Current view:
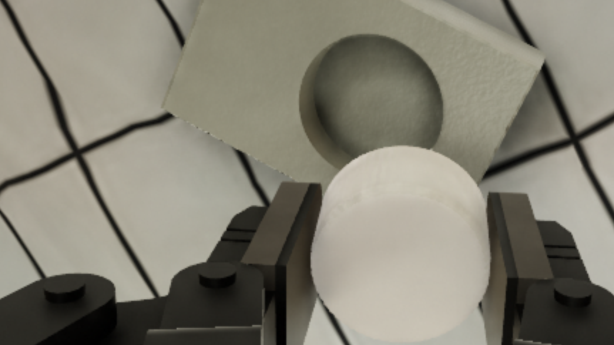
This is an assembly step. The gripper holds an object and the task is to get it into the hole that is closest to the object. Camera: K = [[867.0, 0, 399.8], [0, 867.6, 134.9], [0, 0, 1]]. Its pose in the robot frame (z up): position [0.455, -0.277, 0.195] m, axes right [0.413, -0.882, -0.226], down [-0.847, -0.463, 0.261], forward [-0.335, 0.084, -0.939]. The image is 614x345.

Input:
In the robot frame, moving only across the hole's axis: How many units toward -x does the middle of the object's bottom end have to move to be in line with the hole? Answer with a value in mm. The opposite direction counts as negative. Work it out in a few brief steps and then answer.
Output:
Move to the right ≈ -13.8 mm, along [0.42, -0.91, 0.00]
Move toward the bottom of the picture ≈ -14.7 mm, along [-0.91, -0.42, 0.00]
x: -13.8 × 0.42 + -14.7 × -0.91 = 7.6 mm
Answer: -7.6
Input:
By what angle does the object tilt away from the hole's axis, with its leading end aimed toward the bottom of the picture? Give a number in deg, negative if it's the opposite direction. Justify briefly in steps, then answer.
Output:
Leading end at (403, 223)
10 mm back along its center line: (401, 249)
If it were straight, that would be at (390, 243)
The difference has a component of 5.6 px toward the bottom of the picture
At about 5.29 px/mm, that's 5.6 / 5.29 = 1.1 mm
Its back end leans asin(1.1 / 10) = 6° that way, so its leading end points toward the top of the picture
Answer: -6
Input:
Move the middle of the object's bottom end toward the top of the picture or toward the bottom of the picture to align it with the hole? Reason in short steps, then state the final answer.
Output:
Leading end at (403, 223), hole at (369, 108)
Gap along the axis ≈ 27.7 mm
Pushed straight in, it lands at (432, 177)
Its miss has a component of 65.4 px toward the bottom of the picture
Scale that way ≈ 4.45 px/mm
Offset = 65.4 / 4.45 = 14.7 mm
Answer: up
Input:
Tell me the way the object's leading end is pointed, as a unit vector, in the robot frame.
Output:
[0.02, 0.21, -0.98]
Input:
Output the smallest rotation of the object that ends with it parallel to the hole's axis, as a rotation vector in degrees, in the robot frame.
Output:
[-12, 1, 0]
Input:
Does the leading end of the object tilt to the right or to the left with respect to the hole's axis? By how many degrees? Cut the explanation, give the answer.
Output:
11 deg left
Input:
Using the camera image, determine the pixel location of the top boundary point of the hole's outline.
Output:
(369, 33)
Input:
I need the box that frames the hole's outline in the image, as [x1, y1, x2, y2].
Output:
[299, 33, 443, 179]
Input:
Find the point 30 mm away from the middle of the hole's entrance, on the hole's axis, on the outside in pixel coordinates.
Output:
(327, 146)
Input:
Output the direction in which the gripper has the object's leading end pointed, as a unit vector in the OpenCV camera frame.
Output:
[0.04, -0.37, 0.93]
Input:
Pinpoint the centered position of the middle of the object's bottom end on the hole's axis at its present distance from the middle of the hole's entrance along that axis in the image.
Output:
(331, 142)
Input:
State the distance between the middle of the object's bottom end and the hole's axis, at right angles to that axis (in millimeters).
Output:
20.1
